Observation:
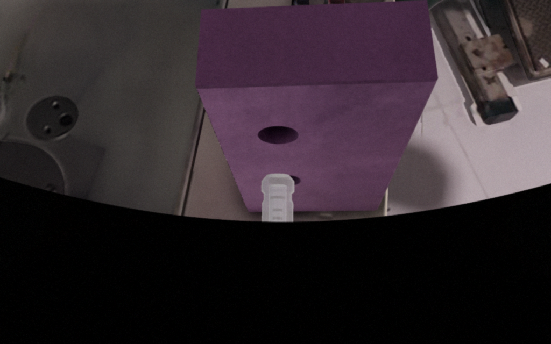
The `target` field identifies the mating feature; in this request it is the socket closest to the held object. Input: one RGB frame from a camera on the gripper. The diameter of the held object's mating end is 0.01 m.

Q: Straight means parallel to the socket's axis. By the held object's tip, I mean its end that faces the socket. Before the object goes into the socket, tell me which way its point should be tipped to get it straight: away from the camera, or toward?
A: Away
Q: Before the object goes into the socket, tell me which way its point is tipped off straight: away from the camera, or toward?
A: Toward
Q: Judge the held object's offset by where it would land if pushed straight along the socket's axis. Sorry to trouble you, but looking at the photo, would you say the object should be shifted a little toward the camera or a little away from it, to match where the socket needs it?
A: toward
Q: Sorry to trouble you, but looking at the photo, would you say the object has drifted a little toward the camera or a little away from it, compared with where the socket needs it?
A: away
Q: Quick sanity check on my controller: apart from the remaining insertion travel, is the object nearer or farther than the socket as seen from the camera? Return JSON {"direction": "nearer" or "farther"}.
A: {"direction": "farther"}
